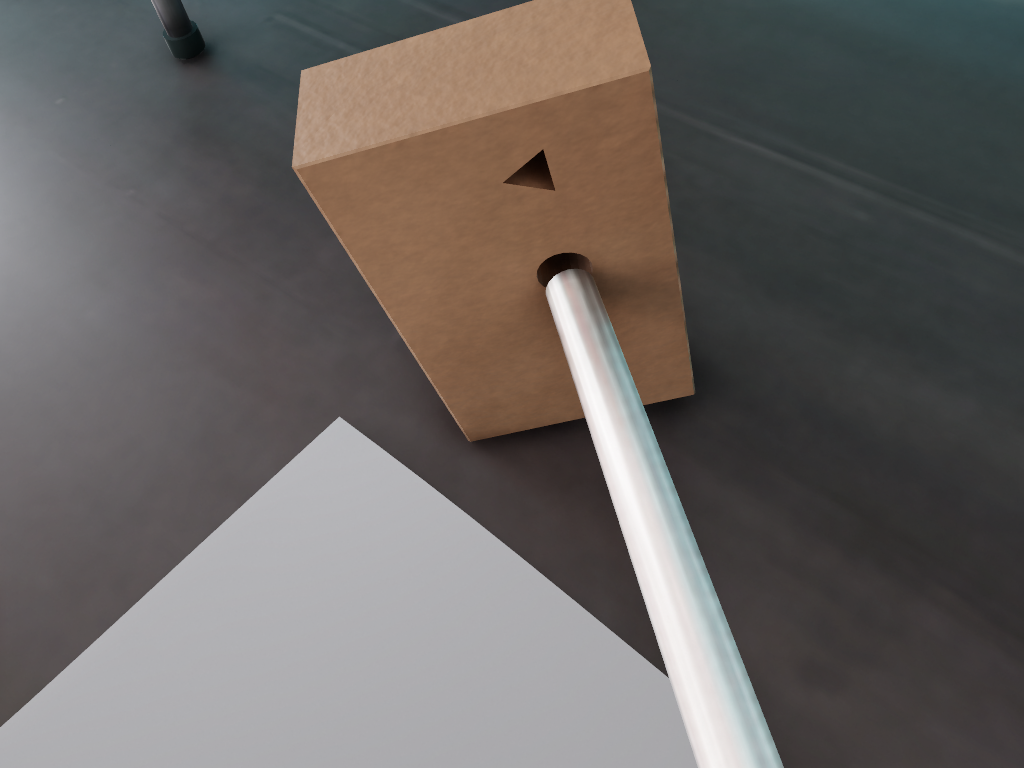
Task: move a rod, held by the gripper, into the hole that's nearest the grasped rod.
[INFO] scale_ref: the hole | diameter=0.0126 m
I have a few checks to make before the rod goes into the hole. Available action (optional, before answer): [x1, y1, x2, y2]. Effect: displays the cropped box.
[480, 210, 700, 430]
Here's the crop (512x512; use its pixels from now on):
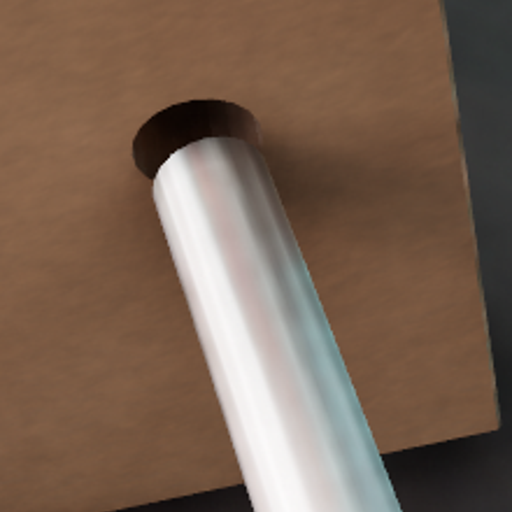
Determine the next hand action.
Tilt the rod's tail end 6.9 deg left and 6.6 deg away from the camera, pivoting on its leading end. Shift the rod 0.6 mm left and 4.1 mm toward the camera. Then guide it straight in.
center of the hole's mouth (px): (197, 145)
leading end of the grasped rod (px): (209, 181)
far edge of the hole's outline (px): (204, 187)
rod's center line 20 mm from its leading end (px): (261, 326)
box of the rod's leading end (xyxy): [152, 136, 267, 225]
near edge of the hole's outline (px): (189, 100)
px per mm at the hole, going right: 10.4
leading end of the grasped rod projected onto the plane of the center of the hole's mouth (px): (208, 171)
